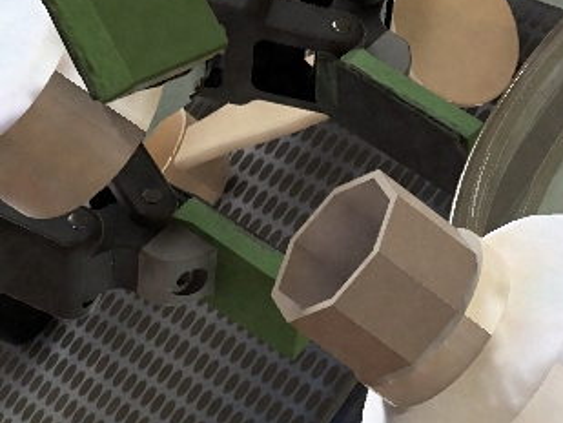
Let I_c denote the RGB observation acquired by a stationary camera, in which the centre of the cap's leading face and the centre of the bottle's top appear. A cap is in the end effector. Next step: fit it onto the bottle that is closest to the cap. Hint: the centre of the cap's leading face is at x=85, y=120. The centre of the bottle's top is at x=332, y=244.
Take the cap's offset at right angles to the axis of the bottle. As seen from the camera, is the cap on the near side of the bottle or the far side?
far
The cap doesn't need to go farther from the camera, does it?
No, it doesn't.
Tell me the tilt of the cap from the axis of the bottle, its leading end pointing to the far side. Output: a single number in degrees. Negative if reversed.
9.3
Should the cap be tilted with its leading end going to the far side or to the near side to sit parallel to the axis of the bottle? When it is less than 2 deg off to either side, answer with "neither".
near side
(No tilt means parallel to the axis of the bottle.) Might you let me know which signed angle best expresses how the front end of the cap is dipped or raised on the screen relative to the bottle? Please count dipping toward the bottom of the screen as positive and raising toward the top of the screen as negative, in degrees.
-1.8°
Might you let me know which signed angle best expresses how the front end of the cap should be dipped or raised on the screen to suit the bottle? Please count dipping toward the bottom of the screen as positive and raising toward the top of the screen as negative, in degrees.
+1.8°
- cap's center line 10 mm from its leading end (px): x=36, y=87
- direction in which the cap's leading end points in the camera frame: [0.64, 0.49, 0.59]
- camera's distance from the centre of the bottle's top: 59.9 cm
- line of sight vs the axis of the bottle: 65.0 deg
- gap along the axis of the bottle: 42.8 mm
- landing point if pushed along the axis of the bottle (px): x=297, y=276
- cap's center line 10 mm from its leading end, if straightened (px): x=34, y=83
